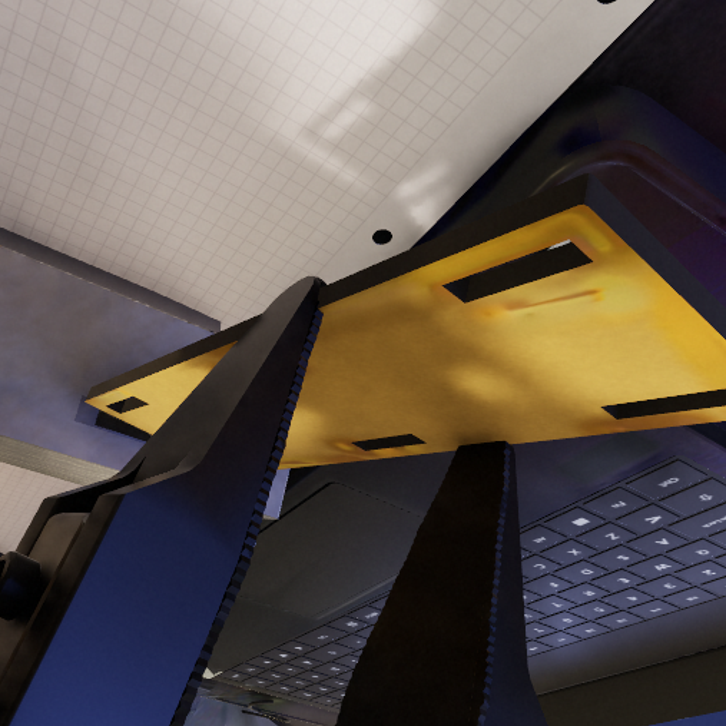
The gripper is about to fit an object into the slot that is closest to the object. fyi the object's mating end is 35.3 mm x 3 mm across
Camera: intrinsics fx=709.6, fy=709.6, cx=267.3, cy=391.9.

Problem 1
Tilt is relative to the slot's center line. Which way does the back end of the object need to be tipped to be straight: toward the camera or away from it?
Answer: The back end needs to be tipped toward the camera.
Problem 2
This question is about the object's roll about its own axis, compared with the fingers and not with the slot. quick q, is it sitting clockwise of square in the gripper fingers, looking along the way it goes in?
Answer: no
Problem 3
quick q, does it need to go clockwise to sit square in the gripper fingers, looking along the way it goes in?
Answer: yes
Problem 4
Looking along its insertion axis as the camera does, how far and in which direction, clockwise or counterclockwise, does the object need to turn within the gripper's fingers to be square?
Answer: It needs to turn 5.4° clockwise in the fingers.
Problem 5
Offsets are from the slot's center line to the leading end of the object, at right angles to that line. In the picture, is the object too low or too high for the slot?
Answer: It's too high in the picture.
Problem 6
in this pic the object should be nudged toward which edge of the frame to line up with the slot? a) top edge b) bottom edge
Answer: b
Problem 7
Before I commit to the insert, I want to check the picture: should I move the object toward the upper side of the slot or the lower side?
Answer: Move it toward the lower side in the picture.
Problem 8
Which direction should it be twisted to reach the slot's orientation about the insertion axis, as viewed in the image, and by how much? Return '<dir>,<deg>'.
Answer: counterclockwise,6.4
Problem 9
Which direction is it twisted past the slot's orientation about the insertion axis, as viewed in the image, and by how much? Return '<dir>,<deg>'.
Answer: clockwise,6.4
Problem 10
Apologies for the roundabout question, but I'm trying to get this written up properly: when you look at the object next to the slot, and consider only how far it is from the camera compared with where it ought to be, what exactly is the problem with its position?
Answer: It's too close to the camera
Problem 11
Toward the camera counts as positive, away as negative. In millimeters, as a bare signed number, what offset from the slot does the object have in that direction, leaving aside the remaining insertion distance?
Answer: 5.0
